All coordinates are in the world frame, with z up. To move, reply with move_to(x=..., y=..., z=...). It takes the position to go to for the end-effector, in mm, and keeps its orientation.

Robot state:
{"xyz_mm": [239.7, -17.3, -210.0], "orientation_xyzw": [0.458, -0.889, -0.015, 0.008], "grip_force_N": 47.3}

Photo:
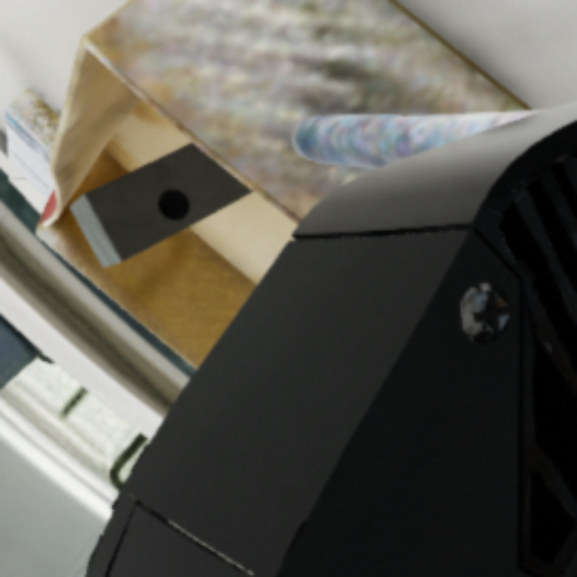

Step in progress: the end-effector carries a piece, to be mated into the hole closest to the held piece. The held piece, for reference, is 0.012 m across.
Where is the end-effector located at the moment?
[239.7, -17.3, -210.0]
